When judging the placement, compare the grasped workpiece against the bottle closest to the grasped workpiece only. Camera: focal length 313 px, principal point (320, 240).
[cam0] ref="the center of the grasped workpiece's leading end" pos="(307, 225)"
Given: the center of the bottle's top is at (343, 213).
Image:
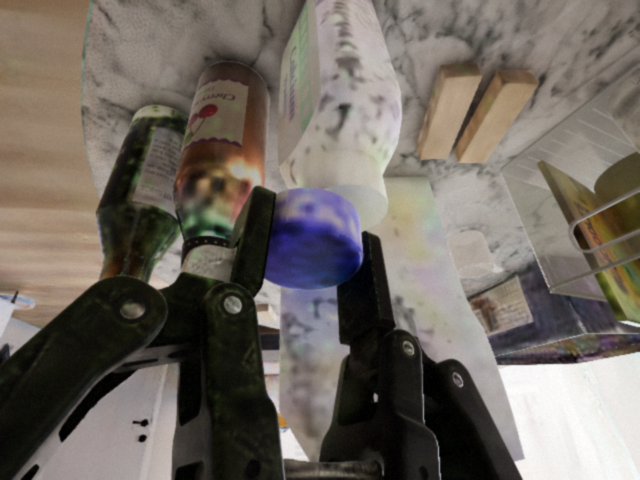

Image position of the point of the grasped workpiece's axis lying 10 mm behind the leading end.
(306, 247)
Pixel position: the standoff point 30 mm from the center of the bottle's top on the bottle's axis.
(350, 282)
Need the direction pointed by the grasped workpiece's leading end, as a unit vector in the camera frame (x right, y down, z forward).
[0.02, -0.80, 0.61]
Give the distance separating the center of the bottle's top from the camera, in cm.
12.8 cm
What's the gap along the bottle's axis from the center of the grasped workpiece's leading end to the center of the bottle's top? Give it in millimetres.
9 mm
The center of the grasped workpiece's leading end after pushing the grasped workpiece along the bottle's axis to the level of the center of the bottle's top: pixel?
(306, 206)
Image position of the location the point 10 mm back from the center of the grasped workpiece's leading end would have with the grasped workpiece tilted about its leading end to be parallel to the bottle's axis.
(308, 249)
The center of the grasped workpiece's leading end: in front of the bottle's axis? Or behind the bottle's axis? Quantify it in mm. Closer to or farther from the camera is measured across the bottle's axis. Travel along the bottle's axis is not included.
6 mm in front
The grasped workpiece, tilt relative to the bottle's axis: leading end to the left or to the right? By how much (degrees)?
3 degrees right
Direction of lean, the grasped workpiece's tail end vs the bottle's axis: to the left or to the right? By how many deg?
3 degrees left
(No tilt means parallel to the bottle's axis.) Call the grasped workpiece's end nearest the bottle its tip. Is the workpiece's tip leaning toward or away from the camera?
It's leaning away from the camera.
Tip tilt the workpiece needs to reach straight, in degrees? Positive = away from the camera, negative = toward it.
-7°
